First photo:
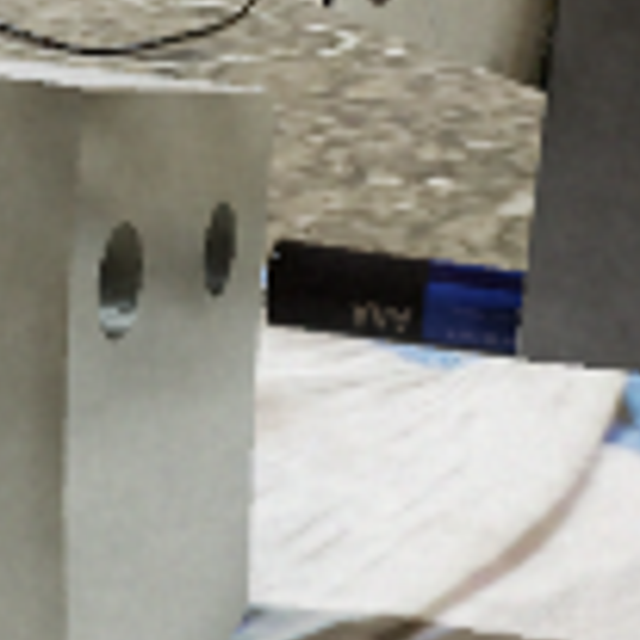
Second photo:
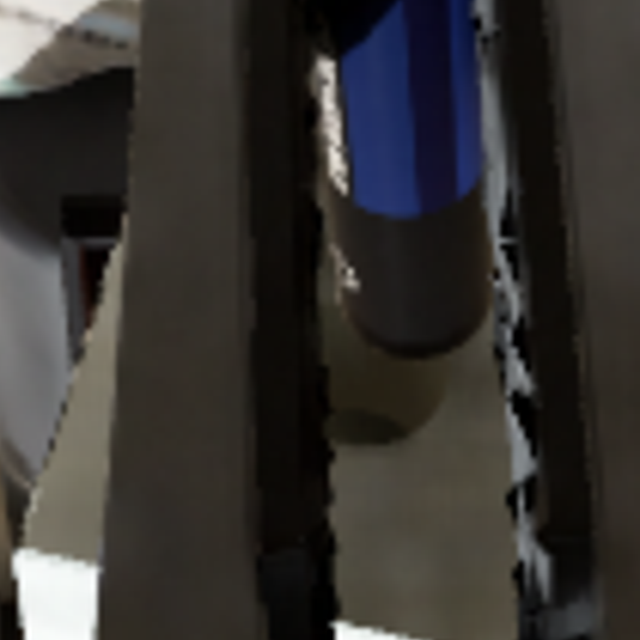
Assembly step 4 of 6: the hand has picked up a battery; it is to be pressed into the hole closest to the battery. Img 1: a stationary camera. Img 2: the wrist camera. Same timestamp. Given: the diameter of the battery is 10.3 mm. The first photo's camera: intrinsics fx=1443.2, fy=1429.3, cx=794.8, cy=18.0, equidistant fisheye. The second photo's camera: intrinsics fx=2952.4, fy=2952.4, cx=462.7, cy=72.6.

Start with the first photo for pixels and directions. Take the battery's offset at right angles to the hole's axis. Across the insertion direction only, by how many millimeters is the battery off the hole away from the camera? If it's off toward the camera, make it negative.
-2.2 mm
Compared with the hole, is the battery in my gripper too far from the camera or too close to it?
It's too close to the camera.
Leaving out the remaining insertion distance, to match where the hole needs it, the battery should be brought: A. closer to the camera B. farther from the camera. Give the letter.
B
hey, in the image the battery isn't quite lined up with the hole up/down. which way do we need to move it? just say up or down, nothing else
up
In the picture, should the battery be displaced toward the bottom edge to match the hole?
No
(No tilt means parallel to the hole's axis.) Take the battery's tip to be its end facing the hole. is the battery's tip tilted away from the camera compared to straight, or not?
no
